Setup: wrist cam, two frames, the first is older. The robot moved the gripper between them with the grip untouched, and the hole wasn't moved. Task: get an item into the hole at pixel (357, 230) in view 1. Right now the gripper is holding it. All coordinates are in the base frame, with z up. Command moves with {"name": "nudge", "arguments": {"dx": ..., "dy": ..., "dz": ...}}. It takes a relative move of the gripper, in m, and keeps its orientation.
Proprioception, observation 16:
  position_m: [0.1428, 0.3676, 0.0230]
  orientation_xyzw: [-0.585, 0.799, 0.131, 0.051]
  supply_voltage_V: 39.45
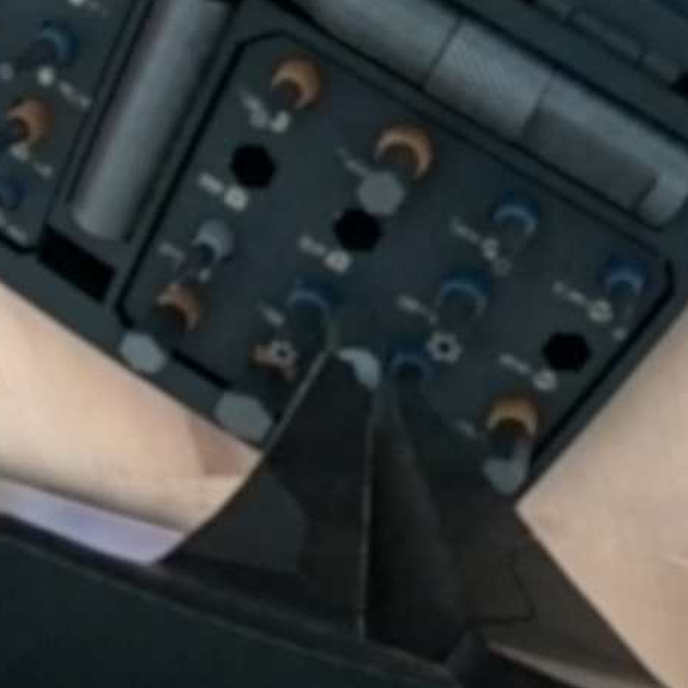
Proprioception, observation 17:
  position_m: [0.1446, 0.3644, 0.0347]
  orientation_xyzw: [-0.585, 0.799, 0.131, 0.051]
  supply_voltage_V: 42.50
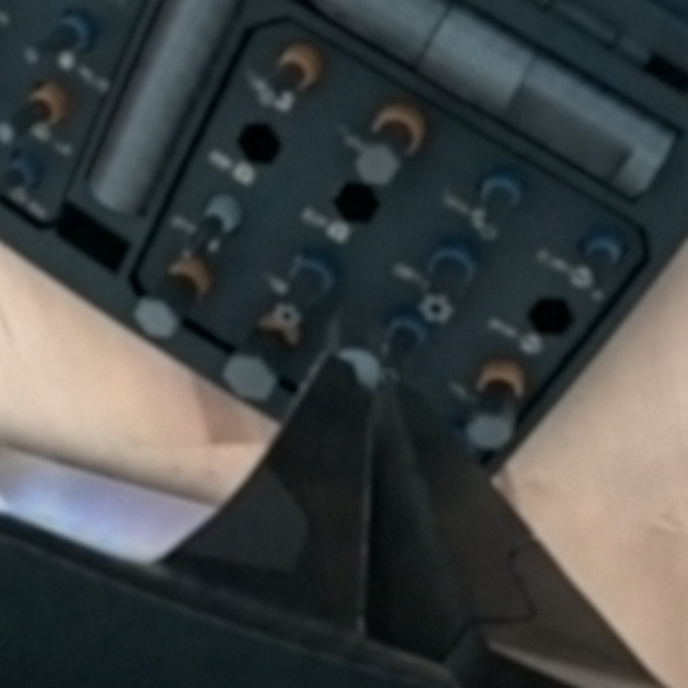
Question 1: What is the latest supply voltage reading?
42.50 V
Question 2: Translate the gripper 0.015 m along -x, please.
{"name": "nudge", "arguments": {"dx": -0.0150, "dy": 0.0000, "dz": 0.0000}}
